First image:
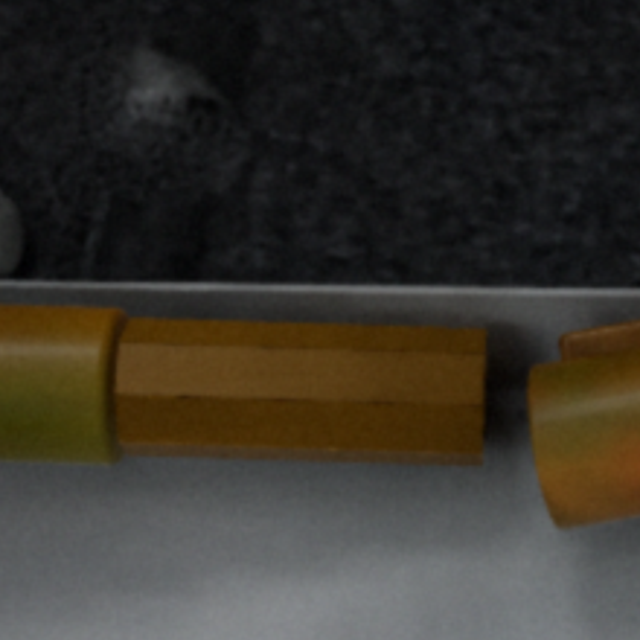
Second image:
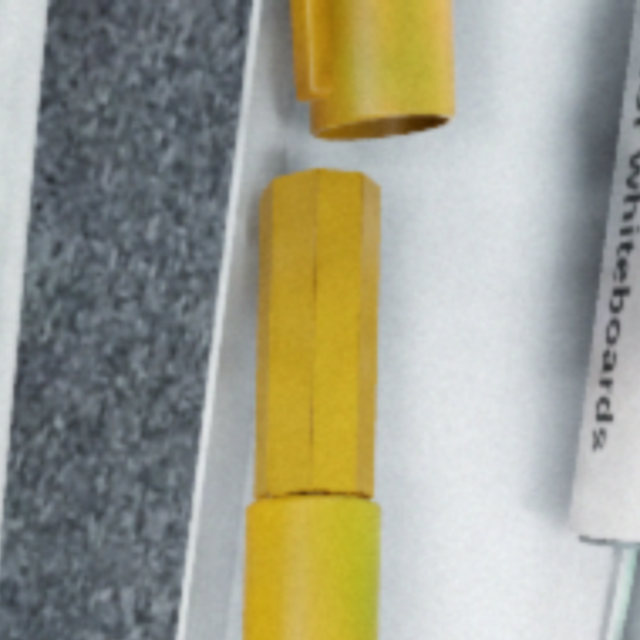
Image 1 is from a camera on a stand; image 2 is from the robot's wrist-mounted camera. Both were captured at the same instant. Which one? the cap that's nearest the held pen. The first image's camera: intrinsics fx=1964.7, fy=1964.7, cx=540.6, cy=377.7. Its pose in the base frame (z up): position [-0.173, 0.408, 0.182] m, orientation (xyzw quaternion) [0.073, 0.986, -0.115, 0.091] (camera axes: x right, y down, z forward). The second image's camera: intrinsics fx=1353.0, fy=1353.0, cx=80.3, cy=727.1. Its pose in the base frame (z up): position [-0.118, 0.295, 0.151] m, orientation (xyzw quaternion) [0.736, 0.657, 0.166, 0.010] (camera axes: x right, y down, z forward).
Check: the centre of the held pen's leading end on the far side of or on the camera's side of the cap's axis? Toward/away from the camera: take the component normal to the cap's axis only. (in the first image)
Far side
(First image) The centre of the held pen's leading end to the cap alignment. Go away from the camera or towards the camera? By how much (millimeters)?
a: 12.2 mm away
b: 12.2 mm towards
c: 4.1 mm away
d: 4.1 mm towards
d
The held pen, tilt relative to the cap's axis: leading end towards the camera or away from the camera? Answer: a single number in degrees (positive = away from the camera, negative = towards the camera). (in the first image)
+10
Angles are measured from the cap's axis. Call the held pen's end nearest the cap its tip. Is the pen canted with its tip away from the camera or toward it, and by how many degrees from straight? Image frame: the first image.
Tip away from the camera, 10°
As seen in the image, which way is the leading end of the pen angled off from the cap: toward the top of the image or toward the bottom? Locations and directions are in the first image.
bottom
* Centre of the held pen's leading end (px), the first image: (484, 397)
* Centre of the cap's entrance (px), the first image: (546, 448)
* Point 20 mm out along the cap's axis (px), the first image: (349, 480)
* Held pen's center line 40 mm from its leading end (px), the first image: (84, 385)
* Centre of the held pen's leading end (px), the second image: (320, 191)
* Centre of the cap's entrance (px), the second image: (382, 128)
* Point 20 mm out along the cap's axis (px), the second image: (386, 311)
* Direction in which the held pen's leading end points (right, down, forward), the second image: [0.02, -1.00, -0.02]
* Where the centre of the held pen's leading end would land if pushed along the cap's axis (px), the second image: (318, 135)
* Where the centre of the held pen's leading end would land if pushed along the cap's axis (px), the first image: (543, 387)
